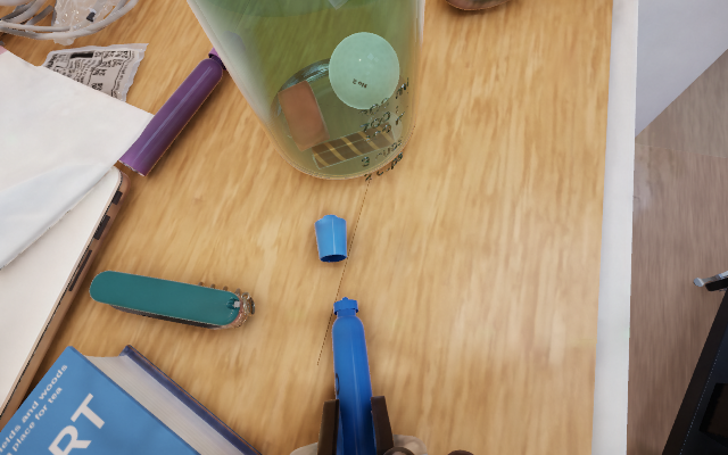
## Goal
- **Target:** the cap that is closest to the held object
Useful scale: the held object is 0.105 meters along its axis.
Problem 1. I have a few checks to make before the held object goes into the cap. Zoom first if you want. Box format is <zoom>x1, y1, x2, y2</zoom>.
<zoom>260, 210, 460, 410</zoom>
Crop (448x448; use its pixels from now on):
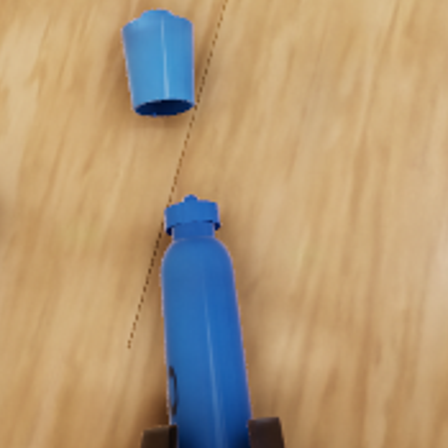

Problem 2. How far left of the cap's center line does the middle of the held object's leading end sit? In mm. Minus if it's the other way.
-4.3

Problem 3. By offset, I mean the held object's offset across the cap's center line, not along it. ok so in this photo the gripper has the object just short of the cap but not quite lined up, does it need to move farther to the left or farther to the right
farther to the left

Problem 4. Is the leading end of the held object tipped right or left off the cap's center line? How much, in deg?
0 degrees

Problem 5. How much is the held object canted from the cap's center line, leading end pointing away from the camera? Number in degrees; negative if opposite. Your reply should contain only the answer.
+7

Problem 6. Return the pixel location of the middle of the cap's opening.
(164, 108)

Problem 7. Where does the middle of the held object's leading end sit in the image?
(189, 194)

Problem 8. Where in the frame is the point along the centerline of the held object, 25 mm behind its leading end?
(200, 302)

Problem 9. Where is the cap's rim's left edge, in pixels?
(135, 110)

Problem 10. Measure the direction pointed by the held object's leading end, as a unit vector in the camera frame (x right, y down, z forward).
[-0.12, -0.88, 0.46]

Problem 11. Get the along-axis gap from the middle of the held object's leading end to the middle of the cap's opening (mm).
21.9

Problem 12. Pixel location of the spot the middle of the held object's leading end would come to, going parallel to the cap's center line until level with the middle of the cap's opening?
(181, 106)

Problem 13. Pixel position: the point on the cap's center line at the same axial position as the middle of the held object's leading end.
(171, 196)

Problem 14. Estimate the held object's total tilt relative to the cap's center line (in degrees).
7
